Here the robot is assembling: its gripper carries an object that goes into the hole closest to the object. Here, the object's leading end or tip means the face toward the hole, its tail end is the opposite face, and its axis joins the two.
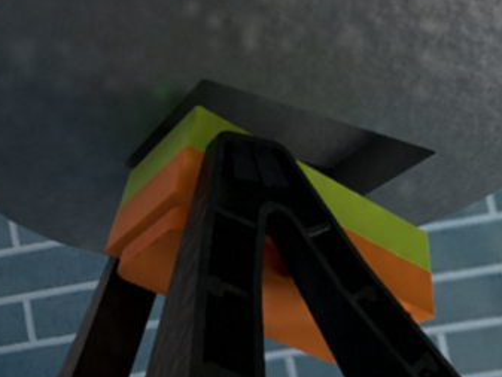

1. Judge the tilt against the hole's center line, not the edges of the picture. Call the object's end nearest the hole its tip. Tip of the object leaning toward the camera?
No
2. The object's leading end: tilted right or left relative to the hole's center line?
right
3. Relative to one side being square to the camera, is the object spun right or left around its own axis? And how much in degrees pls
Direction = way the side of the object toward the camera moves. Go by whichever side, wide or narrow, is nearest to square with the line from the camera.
right, 34°
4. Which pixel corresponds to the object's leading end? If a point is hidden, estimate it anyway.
(279, 203)
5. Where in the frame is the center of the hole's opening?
(286, 158)
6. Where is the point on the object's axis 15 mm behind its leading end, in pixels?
(273, 263)
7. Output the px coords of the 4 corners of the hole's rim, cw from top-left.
(202, 77), (437, 152), (339, 210), (121, 166)
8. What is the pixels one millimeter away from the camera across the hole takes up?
2.0
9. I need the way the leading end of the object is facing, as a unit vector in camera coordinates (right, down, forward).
[0.13, -0.75, 0.65]
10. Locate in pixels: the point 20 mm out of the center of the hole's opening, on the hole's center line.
(301, 238)
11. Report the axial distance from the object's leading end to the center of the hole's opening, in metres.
0.0112 m
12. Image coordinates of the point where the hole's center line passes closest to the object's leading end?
(294, 201)
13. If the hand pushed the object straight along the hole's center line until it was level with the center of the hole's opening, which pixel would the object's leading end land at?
(272, 160)
